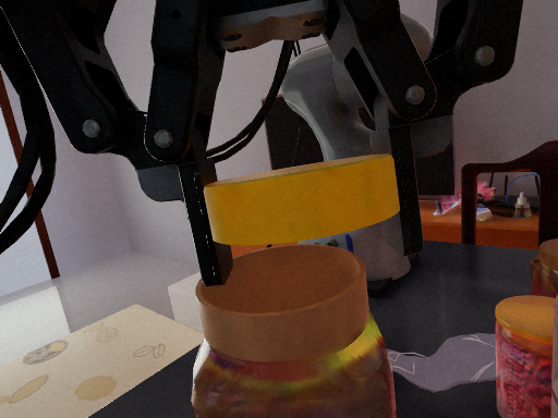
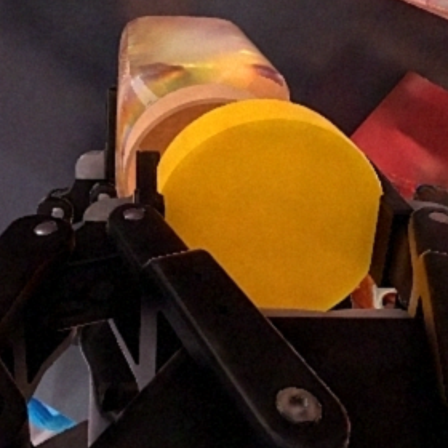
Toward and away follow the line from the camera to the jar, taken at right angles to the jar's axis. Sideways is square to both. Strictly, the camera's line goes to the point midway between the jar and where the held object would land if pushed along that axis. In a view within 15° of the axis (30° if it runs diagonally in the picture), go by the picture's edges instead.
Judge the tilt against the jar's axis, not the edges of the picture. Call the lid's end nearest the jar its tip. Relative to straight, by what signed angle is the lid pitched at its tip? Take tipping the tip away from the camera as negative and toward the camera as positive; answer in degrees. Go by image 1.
+4°
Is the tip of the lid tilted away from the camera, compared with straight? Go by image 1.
No
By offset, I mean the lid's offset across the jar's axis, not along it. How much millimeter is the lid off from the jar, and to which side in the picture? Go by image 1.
10 mm to the right
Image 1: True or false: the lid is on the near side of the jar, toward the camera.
False
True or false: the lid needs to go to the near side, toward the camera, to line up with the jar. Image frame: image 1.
True
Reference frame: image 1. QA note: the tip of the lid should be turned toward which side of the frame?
Left
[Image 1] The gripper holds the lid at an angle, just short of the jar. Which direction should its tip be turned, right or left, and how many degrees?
Left, 2 degrees
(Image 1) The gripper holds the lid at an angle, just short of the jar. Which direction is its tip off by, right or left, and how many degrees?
Right, 2 degrees
